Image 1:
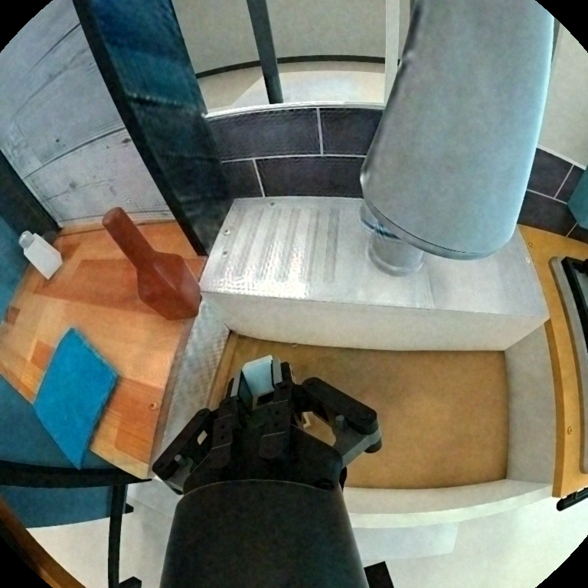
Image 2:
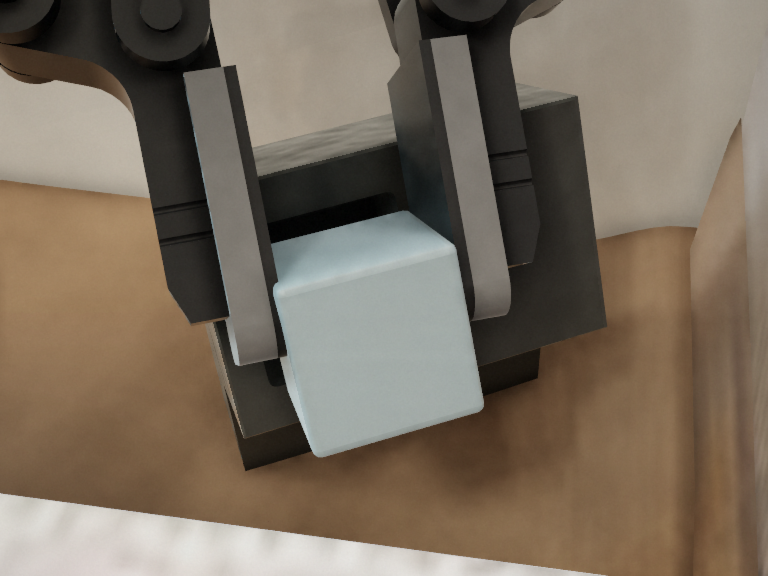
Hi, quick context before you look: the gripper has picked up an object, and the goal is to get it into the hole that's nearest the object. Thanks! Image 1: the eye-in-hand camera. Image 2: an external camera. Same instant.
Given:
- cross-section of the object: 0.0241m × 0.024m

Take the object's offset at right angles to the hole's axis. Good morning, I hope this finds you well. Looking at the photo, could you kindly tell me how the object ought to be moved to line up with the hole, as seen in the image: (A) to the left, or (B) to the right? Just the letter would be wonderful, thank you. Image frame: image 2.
A

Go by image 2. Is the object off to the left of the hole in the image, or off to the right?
It's off to the right.

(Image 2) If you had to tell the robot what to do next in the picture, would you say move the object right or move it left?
I'd say move it left.

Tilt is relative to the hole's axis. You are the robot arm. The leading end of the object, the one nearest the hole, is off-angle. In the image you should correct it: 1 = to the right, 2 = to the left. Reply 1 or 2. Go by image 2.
2

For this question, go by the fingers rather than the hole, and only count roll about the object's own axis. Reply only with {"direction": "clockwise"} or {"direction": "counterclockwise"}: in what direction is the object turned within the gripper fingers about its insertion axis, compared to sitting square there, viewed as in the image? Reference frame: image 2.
{"direction": "counterclockwise"}
